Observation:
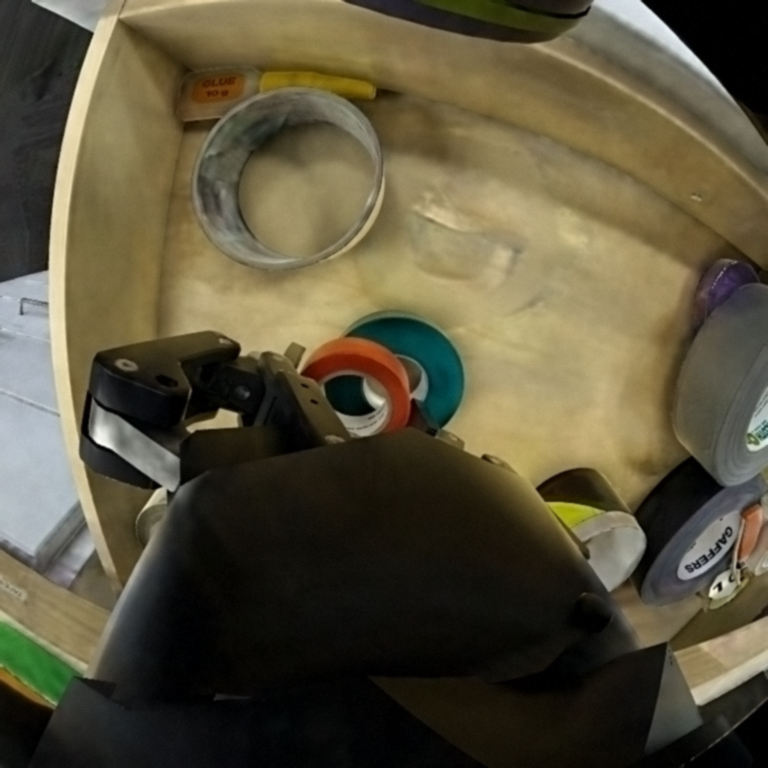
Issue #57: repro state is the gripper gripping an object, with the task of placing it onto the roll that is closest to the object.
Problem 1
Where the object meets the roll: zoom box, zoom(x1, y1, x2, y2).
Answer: zoom(150, 140, 570, 560)
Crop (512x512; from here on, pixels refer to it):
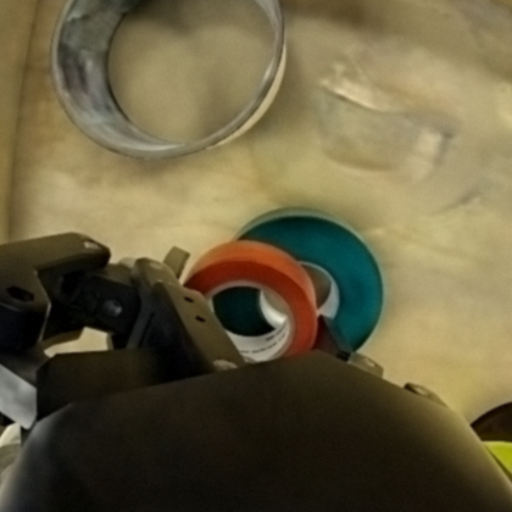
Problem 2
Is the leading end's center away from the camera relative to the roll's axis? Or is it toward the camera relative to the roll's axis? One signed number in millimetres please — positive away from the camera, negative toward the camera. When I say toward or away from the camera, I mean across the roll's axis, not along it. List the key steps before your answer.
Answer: Leading end at (248,301), roll at (298,301)
Gap along the axis ≈ 10.8 mm
Pushed straight on, it lands at (250,291)
Its miss has a component of 6.2 px toward the camera
Scale that way ≈ 2.22 px/mm
Offset = 6.2 / 2.22 = 2.8 mm
So: -2.8
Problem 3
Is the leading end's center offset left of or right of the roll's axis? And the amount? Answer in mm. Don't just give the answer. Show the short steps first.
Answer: Leading end at (248,301), roll at (298,301)
Gap along the axis ≈ 10.8 mm
Pushed straight on, it lands at (250,291)
Its miss has a component of 48.4 px left
Scale that way ≈ 2.39 px/mm
Offset = 48.4 / 2.39 = 20.3 mm
So: Left, 20.3 mm
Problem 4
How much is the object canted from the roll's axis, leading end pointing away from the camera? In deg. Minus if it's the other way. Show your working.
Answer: Leading end at (248,301)
10 mm back along its center line: (246,314)
If it were straight, that would be at (246,312)
The difference has a component of 2.3 px away from the camera
At about 2.42 px/mm, that's 2.3 / 2.42 = 1.0 mm
Its back end leans asin(1.0 / 10) = 6° that way, so its leading end points toward the camera
So: -6
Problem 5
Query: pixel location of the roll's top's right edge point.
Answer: (383,306)
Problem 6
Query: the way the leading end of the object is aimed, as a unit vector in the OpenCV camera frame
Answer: [0.01, -0.46, 0.89]
